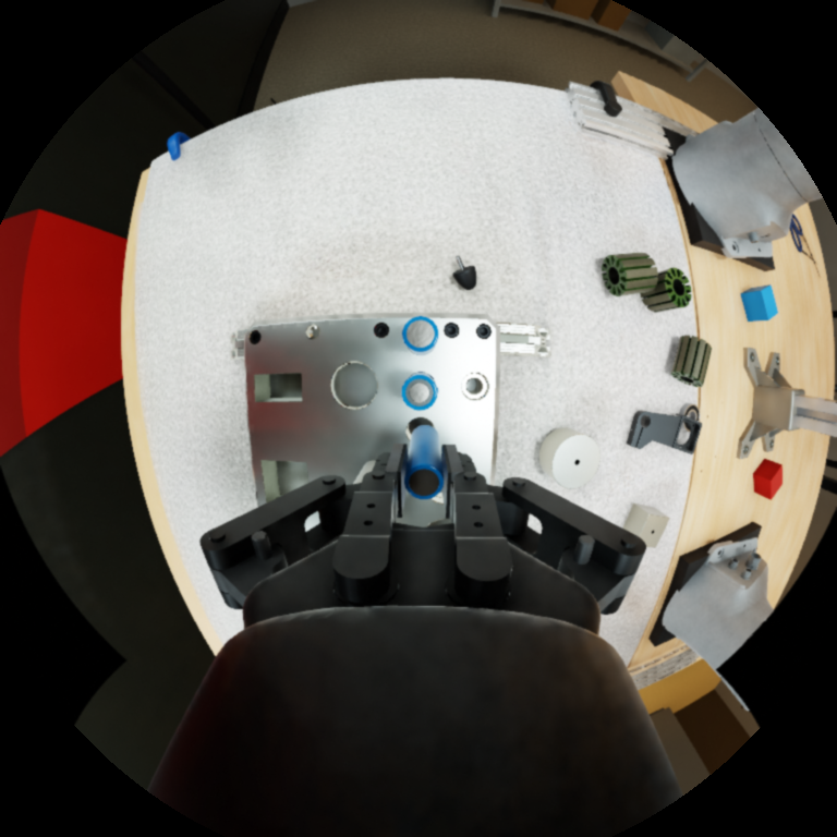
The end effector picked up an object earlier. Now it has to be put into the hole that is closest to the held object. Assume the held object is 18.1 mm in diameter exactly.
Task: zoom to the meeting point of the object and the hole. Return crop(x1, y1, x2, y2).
crop(370, 400, 480, 510)
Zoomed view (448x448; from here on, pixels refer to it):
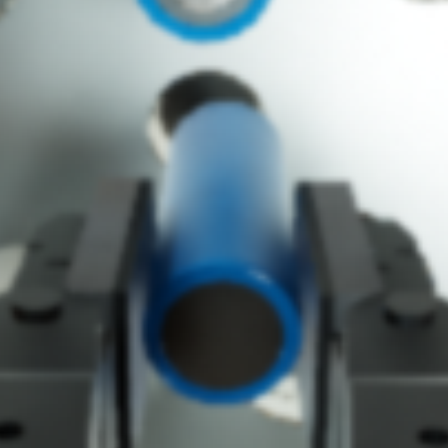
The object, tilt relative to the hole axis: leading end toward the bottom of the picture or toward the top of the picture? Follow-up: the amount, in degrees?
up, 6°
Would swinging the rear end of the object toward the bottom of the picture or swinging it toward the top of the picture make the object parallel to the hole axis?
up
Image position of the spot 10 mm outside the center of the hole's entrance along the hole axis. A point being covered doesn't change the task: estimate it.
(207, 142)
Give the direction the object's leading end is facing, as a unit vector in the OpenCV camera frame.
[0.03, -0.26, 0.96]
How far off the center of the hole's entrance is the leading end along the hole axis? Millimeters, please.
Unclear from nearly end-on: roughly 0 to 10 mm. A look from the side would settle it.
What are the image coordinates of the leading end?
(226, 155)
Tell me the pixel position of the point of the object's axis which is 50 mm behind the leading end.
(223, 287)
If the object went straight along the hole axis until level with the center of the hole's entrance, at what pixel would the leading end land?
(226, 145)
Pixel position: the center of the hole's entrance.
(208, 128)
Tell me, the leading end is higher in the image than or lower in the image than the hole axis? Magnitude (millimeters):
lower, 3 mm
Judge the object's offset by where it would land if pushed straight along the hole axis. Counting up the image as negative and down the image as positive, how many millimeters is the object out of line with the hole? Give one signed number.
+3 mm
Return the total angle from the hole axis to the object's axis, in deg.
6°
